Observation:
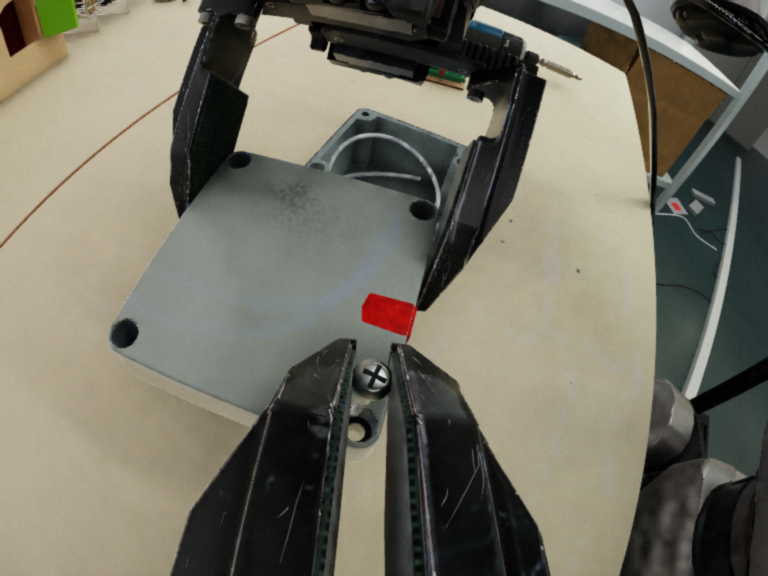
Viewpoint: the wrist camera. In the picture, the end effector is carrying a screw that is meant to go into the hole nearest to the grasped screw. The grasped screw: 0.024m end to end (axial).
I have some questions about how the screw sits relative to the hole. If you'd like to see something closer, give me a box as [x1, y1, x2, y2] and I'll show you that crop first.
[300, 350, 410, 460]
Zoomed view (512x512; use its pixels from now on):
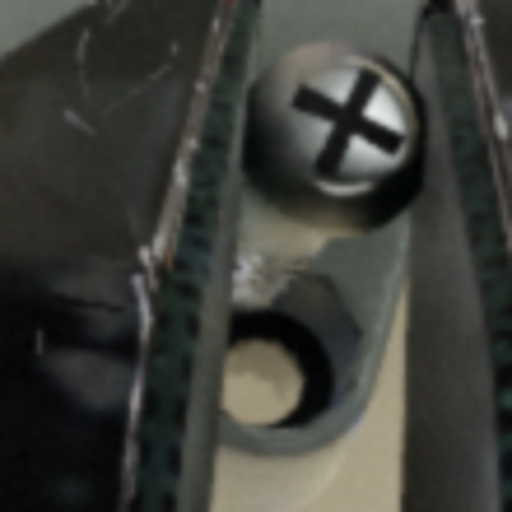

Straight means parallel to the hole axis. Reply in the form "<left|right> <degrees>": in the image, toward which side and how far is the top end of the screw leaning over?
right 4.1

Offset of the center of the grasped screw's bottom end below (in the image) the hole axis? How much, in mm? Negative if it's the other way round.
-3.0

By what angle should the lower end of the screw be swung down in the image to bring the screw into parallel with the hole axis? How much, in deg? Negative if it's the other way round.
+1.1

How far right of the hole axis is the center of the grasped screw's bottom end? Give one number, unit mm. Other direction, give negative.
-1.8

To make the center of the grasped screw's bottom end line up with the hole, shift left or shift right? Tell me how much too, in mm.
right, 1.8 mm
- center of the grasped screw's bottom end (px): (239, 275)
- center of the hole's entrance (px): (271, 345)
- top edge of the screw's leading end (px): (241, 231)
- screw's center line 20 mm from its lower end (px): (325, 152)
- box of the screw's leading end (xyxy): [196, 232, 283, 318]
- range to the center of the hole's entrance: 9.0 cm
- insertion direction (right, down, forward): [-0.16, 0.53, 0.83]
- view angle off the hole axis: 14.0°

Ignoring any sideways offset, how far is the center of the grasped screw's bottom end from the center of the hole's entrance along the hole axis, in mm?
Unclear when looking along the axis: about 0 to 10 mm. A look from the side would settle it.
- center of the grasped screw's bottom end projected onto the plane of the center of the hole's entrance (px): (236, 283)
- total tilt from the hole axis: 4.2°
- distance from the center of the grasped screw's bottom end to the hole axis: 3.5 mm
